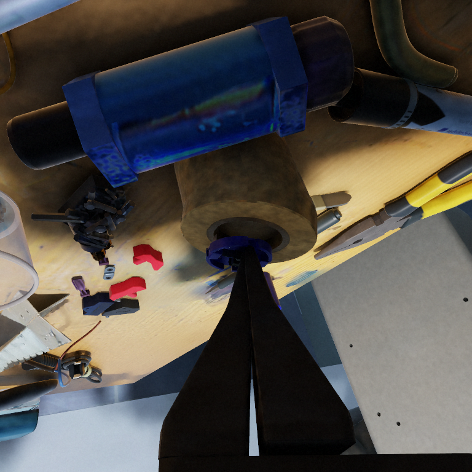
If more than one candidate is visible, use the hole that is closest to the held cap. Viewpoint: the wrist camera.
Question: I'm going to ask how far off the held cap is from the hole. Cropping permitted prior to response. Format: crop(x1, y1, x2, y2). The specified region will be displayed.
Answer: crop(140, 160, 310, 330)
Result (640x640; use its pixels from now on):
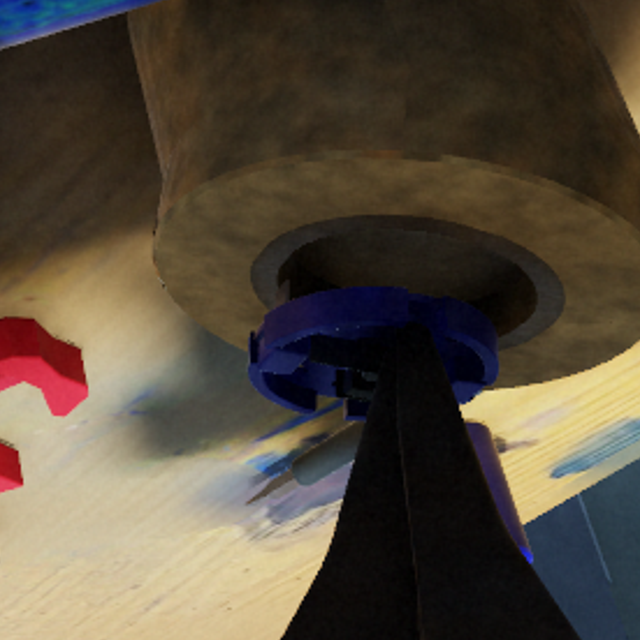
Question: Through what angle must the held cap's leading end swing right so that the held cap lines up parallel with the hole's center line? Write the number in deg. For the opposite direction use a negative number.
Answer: 6
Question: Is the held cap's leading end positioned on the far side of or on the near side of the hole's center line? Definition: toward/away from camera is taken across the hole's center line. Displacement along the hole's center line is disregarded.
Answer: near side
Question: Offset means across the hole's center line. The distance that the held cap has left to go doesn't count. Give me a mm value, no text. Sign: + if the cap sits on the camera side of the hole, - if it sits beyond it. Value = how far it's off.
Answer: 2.7
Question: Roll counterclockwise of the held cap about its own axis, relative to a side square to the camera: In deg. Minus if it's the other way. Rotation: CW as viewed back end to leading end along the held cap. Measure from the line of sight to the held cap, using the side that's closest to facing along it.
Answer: -24
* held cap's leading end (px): [372, 302]
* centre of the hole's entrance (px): [406, 293]
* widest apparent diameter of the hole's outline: 260 px
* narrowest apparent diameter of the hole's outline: 116 px
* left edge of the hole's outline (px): [276, 280]
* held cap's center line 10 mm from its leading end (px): [373, 385]
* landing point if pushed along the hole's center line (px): [374, 280]
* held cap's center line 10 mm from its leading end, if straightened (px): [363, 385]
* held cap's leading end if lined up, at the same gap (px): [404, 316]
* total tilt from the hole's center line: 6°
